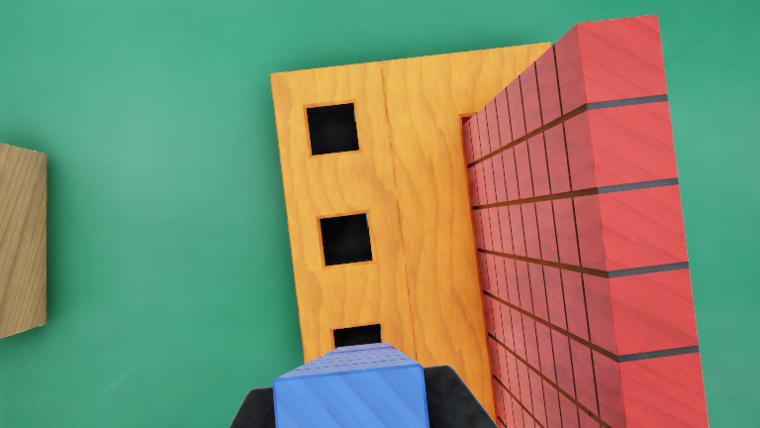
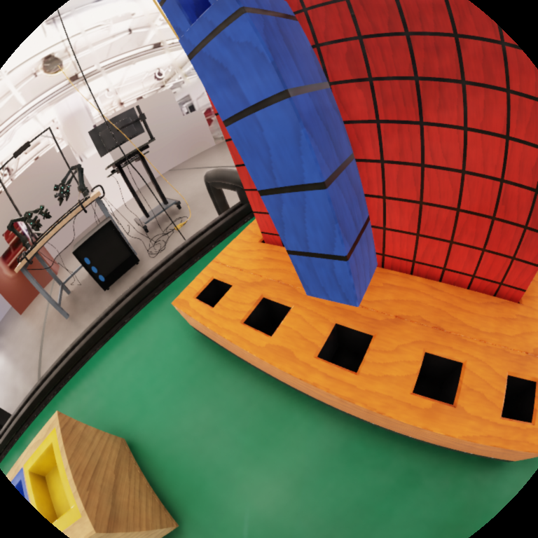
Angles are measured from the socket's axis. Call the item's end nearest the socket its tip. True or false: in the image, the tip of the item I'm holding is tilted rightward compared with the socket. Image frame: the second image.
True
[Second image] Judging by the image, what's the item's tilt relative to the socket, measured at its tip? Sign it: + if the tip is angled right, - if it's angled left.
8°
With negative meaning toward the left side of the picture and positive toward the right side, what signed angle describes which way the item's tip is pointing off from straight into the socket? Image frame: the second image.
+8°
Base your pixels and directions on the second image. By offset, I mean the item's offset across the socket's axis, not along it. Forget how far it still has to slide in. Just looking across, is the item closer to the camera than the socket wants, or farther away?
farther away
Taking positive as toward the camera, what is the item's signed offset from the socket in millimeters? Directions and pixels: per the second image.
-1.0 mm
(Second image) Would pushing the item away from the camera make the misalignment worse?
Yes
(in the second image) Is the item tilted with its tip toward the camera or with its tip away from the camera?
It's tilted 3° with its tip toward the camera.
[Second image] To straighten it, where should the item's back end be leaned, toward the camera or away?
It should be leaned toward the camera.
